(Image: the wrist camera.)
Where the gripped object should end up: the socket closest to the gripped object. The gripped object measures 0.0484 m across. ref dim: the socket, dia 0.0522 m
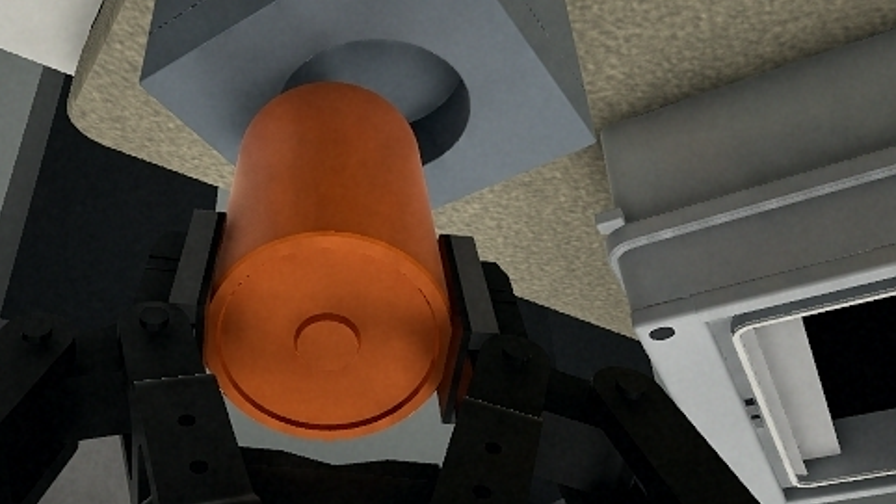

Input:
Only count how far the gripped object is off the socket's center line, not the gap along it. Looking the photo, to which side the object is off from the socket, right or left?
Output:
Left

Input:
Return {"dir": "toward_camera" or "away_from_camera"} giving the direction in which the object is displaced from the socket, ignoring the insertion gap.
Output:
{"dir": "away_from_camera"}

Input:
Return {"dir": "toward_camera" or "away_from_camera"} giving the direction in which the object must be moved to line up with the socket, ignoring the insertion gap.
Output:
{"dir": "toward_camera"}

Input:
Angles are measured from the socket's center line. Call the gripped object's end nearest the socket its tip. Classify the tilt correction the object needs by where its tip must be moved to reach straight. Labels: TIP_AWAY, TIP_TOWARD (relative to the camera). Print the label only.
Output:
TIP_TOWARD
